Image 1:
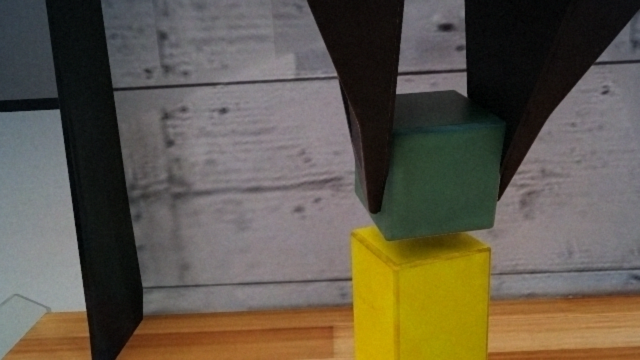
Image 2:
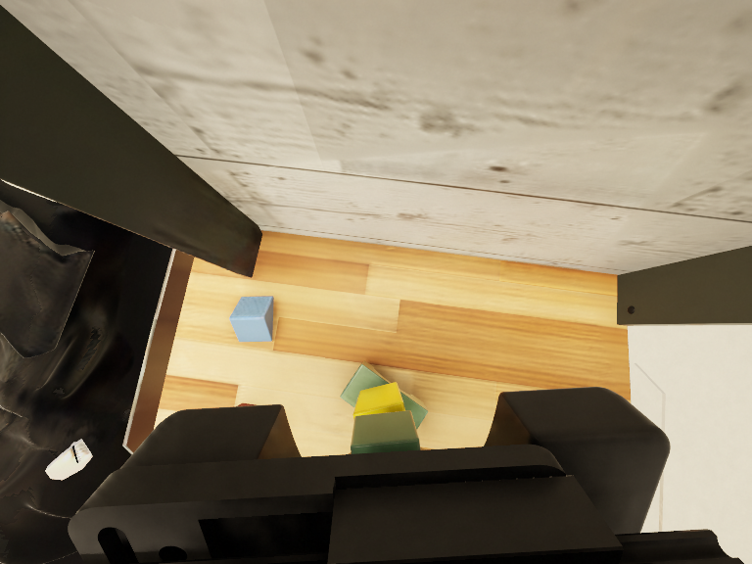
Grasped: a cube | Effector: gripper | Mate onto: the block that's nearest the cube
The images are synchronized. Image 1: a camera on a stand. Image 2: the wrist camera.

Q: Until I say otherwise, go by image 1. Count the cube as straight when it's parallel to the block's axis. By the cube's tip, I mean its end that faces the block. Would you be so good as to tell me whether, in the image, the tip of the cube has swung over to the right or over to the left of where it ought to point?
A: It has swung 3.6° over to the left.
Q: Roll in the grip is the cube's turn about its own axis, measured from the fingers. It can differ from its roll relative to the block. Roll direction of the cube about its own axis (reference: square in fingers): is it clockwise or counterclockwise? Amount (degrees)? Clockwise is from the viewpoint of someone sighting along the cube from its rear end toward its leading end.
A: Counterclockwise, 2.5°
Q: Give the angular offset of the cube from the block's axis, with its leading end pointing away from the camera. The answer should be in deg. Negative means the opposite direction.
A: 7.6
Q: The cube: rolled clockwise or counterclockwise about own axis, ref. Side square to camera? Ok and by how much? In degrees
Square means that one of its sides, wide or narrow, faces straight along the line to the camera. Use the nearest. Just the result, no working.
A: Counterclockwise, 23.1°
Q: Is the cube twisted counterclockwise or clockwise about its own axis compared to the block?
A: Clockwise
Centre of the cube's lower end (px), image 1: [420, 210]
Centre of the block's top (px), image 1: [417, 237]
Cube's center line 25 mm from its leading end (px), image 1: [425, 123]
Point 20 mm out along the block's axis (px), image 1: [416, 166]
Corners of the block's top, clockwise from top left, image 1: [349, 229], [435, 213], [492, 245], [394, 266]
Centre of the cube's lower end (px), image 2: [385, 440]
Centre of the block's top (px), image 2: [383, 434]
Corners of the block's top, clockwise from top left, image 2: [352, 413], [403, 401], [416, 455], [364, 468]
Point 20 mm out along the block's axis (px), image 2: [384, 449]
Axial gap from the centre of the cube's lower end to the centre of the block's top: 7.7 mm
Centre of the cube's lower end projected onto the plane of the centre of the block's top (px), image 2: [385, 435]
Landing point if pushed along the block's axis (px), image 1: [420, 237]
